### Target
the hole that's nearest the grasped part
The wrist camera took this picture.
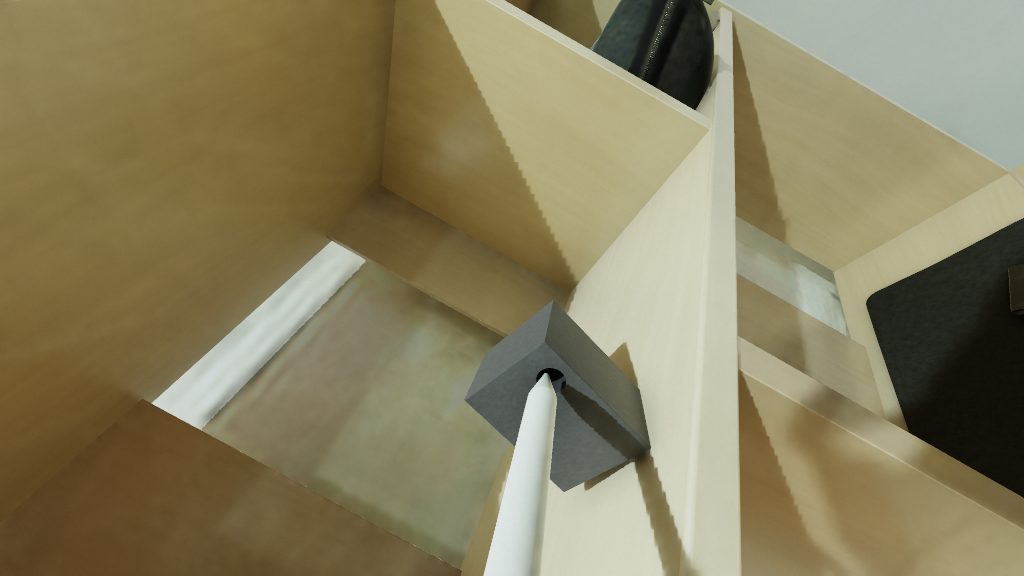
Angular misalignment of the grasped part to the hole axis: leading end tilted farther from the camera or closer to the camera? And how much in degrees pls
10.2° farther
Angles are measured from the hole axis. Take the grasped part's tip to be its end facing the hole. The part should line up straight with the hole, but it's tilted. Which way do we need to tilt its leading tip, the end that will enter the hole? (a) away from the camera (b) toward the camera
b
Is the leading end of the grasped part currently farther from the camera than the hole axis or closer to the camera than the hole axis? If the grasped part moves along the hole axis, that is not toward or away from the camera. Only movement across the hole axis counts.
closer
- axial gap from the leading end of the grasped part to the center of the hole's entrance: 1.3 mm
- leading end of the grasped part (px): (546, 374)
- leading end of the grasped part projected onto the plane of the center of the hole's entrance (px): (546, 372)
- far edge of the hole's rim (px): (549, 392)
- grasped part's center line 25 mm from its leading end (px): (539, 413)
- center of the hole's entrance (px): (551, 380)
